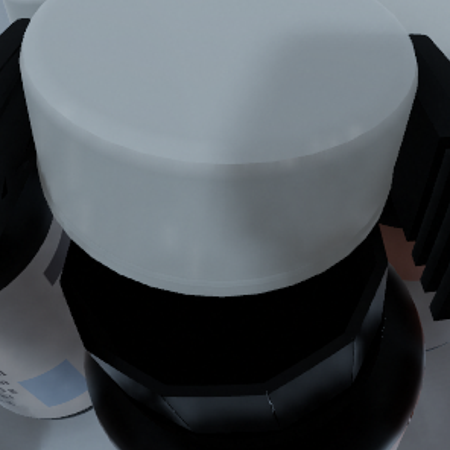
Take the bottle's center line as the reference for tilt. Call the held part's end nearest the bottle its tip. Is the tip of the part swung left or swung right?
It's swung left.
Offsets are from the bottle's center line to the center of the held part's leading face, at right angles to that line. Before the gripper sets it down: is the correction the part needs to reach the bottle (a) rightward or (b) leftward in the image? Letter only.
b
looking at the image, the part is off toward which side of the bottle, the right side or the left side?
the right side
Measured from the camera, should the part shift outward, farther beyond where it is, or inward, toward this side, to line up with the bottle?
Inward
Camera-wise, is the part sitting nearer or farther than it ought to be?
farther
